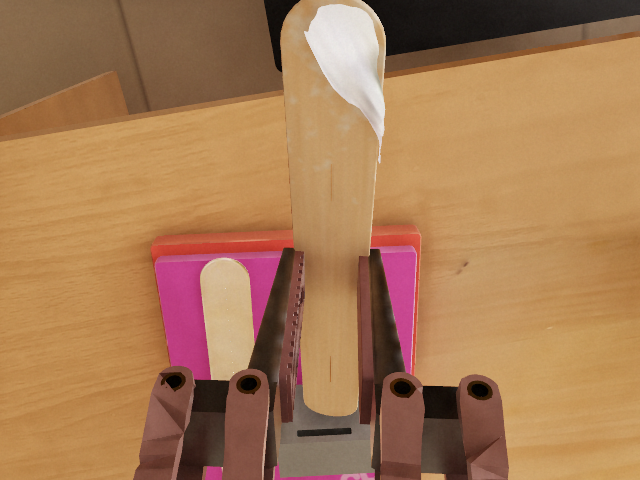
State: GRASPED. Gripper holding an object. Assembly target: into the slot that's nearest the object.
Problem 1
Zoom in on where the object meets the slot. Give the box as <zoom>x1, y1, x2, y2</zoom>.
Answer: <zoom>240, 280, 430, 470</zoom>
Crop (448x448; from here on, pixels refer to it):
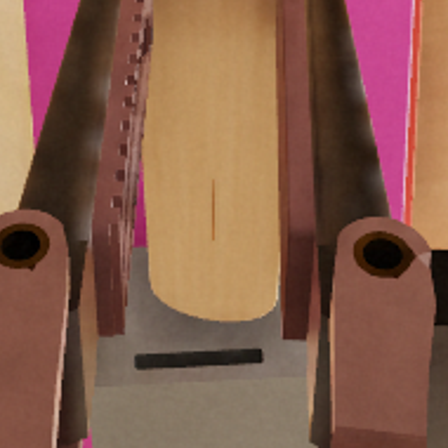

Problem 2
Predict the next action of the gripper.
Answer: Swing the object's rear end 4° away from the camera, pivoting on its leading end. Turn it 12° counterclockwise, as seen from its rear end. Move the object 0.003 m left and 0.002 m towards the camera. Then push it straight in.
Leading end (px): [212, 317]
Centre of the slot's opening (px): [198, 359]
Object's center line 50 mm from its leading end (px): [215, 188]
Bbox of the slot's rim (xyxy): [133, 348, 263, 370]
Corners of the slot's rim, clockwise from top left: [133, 354], [262, 348], [263, 363], [134, 370]
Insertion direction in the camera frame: [0.01, 0.75, 0.67]
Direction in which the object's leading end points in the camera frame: [0.00, 0.69, 0.72]
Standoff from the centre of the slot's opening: 0.014 m
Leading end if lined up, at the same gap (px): [198, 324]
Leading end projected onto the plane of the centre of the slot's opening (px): [212, 351]
